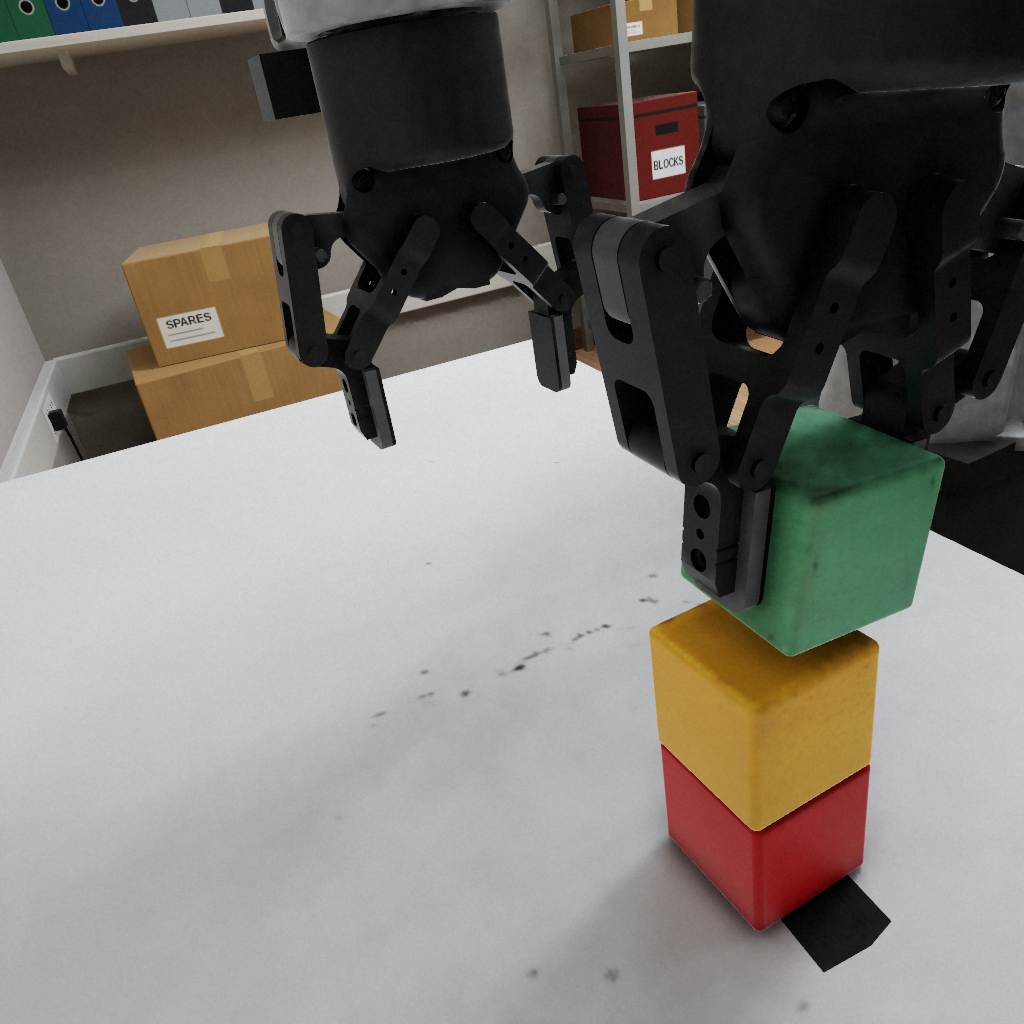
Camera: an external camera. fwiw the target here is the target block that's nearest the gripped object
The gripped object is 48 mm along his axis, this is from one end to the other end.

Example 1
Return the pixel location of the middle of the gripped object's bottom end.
(791, 592)
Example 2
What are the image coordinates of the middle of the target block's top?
(759, 633)
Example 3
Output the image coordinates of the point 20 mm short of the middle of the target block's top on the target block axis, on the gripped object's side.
(758, 575)
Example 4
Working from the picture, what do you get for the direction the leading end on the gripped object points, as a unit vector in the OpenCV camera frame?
[0.04, 0.88, 0.48]
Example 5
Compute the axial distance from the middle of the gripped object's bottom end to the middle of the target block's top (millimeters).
7.1 mm
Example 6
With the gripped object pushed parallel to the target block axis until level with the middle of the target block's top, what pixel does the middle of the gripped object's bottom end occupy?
(790, 612)
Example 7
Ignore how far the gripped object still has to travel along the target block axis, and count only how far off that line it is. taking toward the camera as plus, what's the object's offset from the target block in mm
-11.1 mm
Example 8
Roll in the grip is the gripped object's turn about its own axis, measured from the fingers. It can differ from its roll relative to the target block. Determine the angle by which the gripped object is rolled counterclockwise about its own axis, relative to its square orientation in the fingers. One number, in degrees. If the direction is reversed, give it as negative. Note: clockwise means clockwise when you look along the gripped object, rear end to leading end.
-1
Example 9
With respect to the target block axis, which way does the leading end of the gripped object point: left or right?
Left
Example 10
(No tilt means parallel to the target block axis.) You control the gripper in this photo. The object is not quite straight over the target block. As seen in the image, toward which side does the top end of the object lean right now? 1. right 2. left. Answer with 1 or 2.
1
